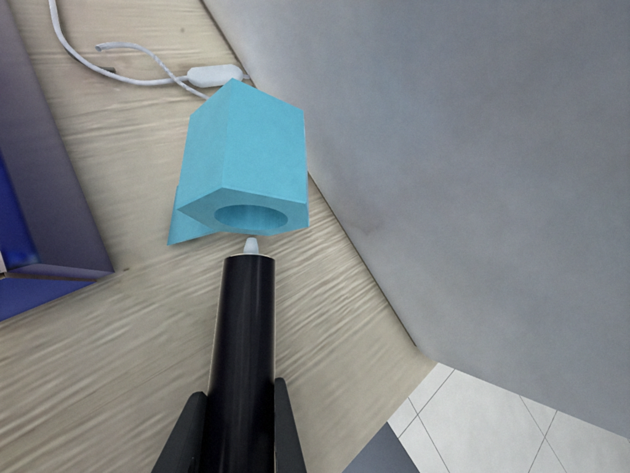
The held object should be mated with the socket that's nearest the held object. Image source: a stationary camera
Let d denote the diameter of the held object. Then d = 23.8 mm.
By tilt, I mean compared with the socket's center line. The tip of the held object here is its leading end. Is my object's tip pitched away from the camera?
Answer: Yes.

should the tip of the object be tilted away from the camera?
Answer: no

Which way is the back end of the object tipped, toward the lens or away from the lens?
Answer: Toward the lens

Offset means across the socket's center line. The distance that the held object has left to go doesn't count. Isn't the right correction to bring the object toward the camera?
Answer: Yes
